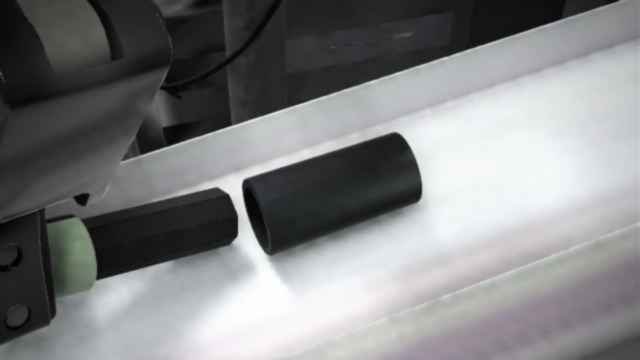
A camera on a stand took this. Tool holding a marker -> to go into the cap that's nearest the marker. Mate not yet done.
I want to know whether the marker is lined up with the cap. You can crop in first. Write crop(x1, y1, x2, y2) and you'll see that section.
crop(20, 80, 300, 360)
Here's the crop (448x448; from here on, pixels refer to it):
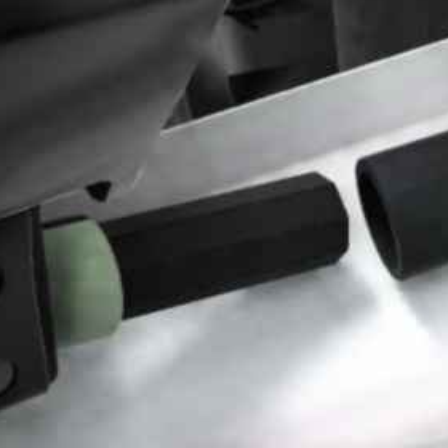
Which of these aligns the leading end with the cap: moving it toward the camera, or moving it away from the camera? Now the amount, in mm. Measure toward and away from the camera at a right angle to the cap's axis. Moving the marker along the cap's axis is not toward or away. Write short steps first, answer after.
Leading end at [325, 217], cap at [378, 220]
Gap along the axis ≈ 6.5 mm
Pushed straight in, it lands at [366, 203]
Its miss has a component of 5.2 px away from the camera
Scale that way ≈ 1.38 px/mm
Offset = 5.2 / 1.38 = 3.8 mm
=> toward, 3.8 mm
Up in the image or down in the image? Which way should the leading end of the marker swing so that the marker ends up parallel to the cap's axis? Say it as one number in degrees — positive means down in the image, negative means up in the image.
-4
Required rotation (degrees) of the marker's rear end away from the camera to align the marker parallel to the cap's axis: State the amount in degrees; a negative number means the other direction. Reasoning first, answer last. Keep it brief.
If it were straight, the marker would be seen about 80° from end-on
It's seen about 61° from end-on
Its rear end leans 80 - 61 = 19° toward the camera, so its leading end points away from the camera
=> 19
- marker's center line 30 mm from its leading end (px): [139, 264]
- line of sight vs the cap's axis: 78°
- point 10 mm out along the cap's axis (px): [313, 242]
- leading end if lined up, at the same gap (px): [335, 234]
